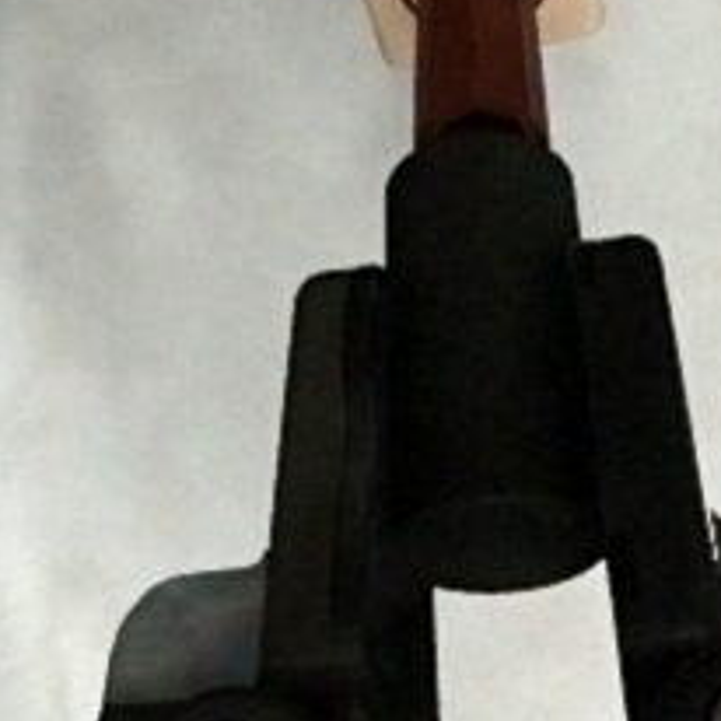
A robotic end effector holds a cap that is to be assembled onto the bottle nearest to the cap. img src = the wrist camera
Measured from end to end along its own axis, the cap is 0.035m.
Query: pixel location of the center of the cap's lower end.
(479, 193)
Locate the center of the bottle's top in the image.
(482, 151)
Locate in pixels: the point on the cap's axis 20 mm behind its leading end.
(491, 385)
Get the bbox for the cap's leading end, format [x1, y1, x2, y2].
[384, 128, 575, 251]
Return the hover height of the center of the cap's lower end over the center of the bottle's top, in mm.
6.4
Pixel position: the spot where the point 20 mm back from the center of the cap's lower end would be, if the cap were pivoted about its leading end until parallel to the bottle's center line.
(486, 361)
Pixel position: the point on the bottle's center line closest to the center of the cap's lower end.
(484, 197)
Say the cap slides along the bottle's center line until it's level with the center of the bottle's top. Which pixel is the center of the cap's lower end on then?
(477, 147)
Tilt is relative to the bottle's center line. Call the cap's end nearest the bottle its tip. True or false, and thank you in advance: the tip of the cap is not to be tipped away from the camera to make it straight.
False
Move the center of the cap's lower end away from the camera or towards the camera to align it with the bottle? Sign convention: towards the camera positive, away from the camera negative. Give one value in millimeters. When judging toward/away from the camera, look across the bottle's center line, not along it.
-0.6
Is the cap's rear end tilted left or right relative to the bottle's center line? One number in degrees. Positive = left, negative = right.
-1
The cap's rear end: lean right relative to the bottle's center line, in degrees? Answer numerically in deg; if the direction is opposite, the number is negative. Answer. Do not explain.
1
